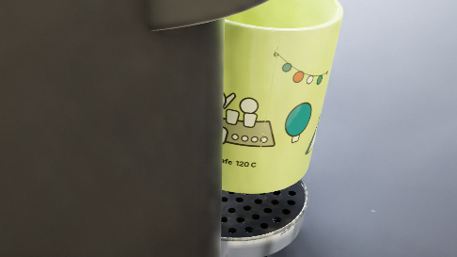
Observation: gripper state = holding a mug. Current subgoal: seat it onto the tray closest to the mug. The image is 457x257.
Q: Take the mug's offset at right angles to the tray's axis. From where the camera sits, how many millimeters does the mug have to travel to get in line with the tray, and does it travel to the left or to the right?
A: 4.5 mm, to the left

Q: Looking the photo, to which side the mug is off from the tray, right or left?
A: Right

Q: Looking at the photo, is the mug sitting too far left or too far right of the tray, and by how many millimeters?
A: Too far right, 4.5 mm

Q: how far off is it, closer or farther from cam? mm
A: farther, 9.4 mm

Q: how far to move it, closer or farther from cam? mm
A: closer, 9.4 mm

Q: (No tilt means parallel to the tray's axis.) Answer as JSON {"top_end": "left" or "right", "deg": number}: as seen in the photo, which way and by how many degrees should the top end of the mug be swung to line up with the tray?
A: {"top_end": "left", "deg": 6}
